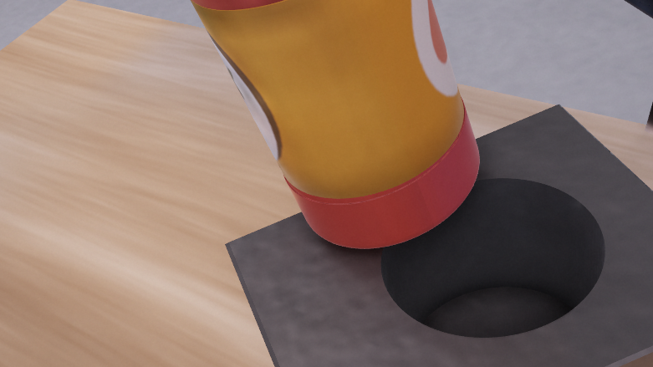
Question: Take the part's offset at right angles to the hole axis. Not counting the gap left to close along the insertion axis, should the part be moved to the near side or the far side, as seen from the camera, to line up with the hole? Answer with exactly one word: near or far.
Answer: near
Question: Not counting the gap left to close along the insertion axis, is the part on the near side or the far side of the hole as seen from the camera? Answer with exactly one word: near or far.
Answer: far
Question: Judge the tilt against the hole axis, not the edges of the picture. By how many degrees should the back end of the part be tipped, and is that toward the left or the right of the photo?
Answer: 8°, toward the right.
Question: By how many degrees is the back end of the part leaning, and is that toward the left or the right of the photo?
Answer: 8°, toward the left.
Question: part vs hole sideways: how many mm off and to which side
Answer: 15 mm, left
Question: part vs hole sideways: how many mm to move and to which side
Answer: 15 mm, right
